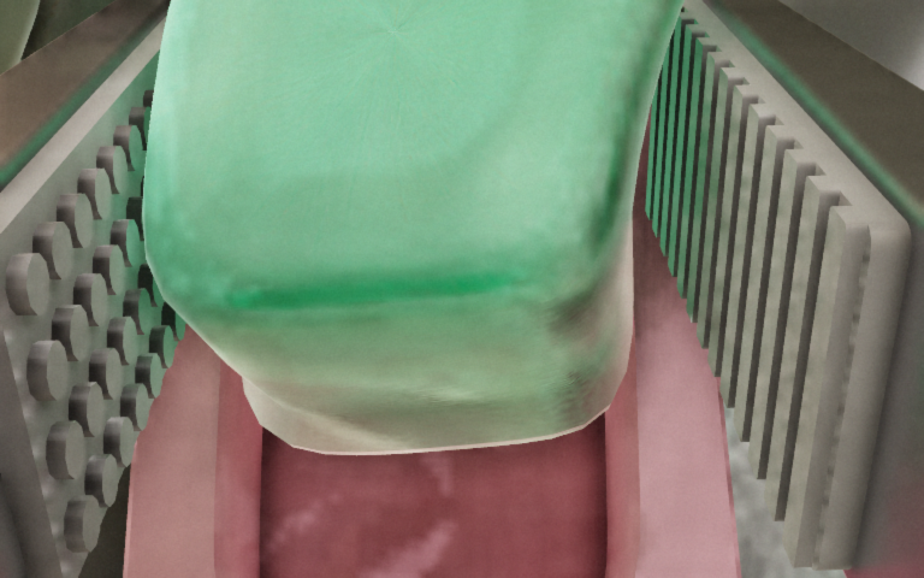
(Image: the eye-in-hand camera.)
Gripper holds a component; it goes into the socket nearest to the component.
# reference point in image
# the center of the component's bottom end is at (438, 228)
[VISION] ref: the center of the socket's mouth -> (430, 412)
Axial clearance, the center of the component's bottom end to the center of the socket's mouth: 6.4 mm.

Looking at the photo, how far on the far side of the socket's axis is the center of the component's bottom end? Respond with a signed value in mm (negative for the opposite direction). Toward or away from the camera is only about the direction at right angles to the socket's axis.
18
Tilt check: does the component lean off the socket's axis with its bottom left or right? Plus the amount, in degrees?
0°
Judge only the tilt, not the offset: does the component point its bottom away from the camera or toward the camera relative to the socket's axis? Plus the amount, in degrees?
away, 3°
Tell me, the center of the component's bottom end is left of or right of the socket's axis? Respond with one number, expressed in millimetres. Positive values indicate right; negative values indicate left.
2
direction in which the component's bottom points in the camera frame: [-0.01, 0.27, 0.96]
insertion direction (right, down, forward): [0.00, 0.32, 0.95]
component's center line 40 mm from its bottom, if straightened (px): (427, 15)
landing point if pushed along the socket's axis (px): (439, 250)
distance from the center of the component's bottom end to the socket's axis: 18 mm
